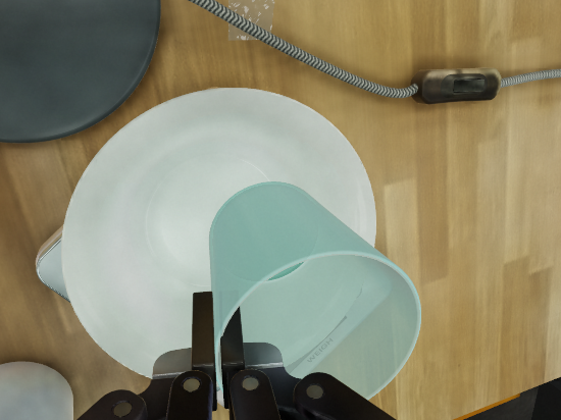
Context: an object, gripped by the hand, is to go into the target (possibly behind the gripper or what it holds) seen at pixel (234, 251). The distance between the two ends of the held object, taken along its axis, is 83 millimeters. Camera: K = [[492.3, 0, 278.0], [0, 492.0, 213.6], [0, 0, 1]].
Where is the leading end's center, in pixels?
x=266, y=233
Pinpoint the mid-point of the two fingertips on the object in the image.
x=217, y=315
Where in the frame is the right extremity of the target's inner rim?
x=372, y=233
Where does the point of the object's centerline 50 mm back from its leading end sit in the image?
x=296, y=291
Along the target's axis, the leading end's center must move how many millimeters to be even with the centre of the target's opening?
4.5 mm
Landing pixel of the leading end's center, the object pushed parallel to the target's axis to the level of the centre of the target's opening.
x=263, y=230
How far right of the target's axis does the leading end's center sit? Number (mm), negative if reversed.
15.2
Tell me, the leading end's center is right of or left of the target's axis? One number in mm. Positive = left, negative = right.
-15.2
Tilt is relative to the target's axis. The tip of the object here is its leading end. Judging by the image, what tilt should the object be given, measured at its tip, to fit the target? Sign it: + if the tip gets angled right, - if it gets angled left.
-3°
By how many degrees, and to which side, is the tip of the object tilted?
3° to the right
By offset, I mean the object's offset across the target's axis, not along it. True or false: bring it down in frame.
True
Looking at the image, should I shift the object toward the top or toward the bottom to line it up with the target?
Shift it toward the bottom of the image.
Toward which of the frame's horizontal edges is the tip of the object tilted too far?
Toward the top edge
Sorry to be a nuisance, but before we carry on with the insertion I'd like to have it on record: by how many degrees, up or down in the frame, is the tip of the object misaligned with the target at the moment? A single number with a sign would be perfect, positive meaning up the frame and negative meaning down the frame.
+8°
